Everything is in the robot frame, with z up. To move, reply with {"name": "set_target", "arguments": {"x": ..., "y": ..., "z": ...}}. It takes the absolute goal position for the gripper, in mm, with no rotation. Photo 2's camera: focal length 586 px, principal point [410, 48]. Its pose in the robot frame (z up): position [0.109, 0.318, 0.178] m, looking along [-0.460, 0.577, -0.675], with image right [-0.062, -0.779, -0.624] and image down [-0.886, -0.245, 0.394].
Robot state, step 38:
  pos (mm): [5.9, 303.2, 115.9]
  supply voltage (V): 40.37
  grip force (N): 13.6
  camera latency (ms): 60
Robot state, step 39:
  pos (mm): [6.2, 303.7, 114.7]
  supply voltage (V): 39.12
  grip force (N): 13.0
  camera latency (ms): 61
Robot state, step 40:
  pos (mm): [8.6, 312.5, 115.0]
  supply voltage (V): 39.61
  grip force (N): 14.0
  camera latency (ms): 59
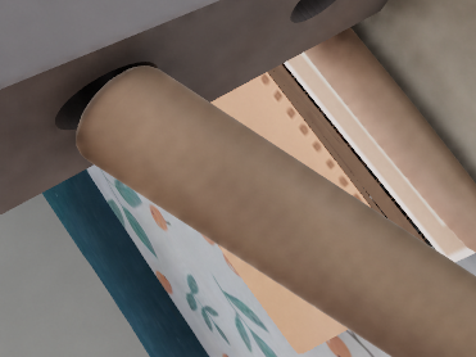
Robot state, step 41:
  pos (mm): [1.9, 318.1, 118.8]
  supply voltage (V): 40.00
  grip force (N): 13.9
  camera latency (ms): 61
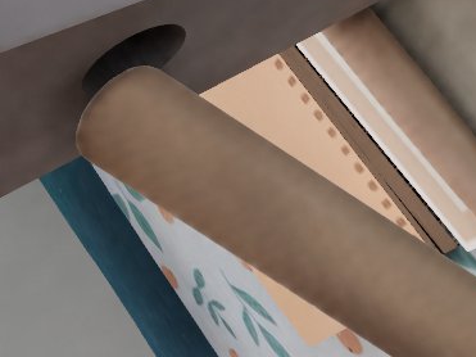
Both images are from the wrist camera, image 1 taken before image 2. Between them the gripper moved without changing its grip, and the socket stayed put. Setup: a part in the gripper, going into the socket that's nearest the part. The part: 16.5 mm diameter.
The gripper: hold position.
{"name": "set_target", "arguments": {"x": 1.9, "y": 318.1, "z": 118.8}}
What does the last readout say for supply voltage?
40.00 V
